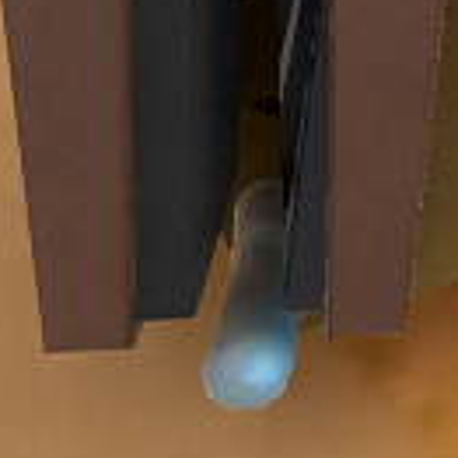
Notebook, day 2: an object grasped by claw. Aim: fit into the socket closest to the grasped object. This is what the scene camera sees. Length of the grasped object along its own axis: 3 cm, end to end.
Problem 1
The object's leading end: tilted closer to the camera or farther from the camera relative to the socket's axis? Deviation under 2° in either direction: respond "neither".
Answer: farther
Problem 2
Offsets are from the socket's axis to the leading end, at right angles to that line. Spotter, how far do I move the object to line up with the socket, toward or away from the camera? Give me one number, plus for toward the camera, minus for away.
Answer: +5.1 mm
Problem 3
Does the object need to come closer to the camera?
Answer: Yes.
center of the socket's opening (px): (274, 133)
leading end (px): (271, 203)
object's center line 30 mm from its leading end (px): (245, 380)
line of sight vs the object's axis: 20°
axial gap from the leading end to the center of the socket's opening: 0.11 cm
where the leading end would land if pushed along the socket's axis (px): (272, 197)
